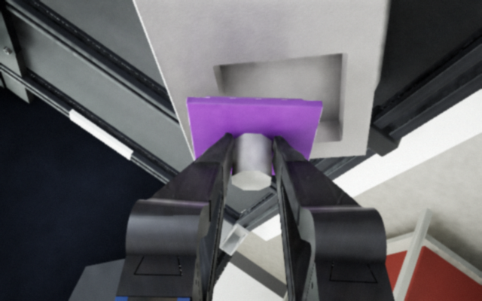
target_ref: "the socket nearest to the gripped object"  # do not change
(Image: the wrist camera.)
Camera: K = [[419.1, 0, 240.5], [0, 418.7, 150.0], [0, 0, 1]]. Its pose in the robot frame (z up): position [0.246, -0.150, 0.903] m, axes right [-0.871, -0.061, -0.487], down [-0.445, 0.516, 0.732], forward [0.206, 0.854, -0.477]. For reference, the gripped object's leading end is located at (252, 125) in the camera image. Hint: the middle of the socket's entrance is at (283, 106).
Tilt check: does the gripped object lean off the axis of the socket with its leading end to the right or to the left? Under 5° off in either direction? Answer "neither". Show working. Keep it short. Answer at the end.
Leading end at (252, 125)
20 mm back along its center line: (251, 164)
If it were straight, that would be at (252, 161)
The difference has a component of 0.5 px to the left
At about 2.42 px/mm, that's 0.5 / 2.42 = 0.2 mm
Its tail end leans asin(0.2 / 20) = 1° that way, so its leading end points to the right
Final answer: neither

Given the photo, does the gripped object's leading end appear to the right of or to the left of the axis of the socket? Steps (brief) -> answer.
Leading end at (252, 125), socket at (283, 106)
Gap along the axis ≈ 16.2 mm
Pushed straight in, it lands at (253, 100)
Its miss has a component of 29.9 px to the left
Scale that way ≈ 2.14 px/mm
Offset = 29.9 / 2.14 = 14.0 mm
Final answer: left

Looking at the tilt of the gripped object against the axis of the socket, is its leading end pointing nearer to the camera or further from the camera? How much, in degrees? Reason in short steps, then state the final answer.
Leading end at (252, 125)
20 mm back along its center line: (251, 164)
If it were straight, that would be at (252, 161)
The difference has a component of 2.6 px further from the camera
At about 1.46 px/mm, that's 2.6 / 1.46 = 1.8 mm
Its tail end leans asin(1.8 / 20) = 5° that way, so its leading end points nearer to the camera
Final answer: nearer, 5°

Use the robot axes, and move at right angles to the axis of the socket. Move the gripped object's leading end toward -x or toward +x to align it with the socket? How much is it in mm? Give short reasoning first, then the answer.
Move to the right ≈ 14.0 mm, along [-0.88, -0.13, -0.47]
Move further from the camera ≈ 5.0 mm, along [-0.17, 0.98, 0.06]
x: 14.0 × -0.88 + 5.0 × -0.17 = -13.2 mm
Final answer: -x, 13.2 mm

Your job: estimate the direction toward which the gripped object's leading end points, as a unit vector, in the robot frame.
[0.46, 0.04, -0.89]

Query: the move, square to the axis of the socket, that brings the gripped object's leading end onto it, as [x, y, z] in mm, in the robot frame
[-13.1, 3.1, -6.3]

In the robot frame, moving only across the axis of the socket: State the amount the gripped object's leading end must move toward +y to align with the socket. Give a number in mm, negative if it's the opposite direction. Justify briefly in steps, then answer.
Move to the right ≈ 14.0 mm, along [-0.88, -0.13, -0.47]
Move further from the camera ≈ 5.0 mm, along [-0.17, 0.98, 0.06]
y: 14.0 × -0.13 + 5.0 × 0.98 = 3.1 mm
Final answer: 3.1

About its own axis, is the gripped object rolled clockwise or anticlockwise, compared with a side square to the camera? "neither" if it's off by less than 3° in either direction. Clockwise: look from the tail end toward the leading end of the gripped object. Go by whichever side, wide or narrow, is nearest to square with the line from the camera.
neither

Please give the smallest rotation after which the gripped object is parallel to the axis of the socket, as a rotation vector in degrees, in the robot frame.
[5, 0, 2]

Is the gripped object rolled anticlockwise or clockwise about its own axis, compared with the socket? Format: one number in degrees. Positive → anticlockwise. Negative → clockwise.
-9

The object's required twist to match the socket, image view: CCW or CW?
CCW

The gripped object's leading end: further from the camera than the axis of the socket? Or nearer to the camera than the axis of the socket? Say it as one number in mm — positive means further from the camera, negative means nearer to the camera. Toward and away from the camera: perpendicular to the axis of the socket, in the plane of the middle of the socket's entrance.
-5.0

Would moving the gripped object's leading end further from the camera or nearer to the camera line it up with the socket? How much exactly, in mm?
further, 5.0 mm
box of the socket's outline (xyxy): [212, 52, 347, 148]
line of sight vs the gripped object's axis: 53°
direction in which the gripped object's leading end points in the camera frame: [0.03, -0.83, 0.55]
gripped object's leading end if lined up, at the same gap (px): (284, 132)
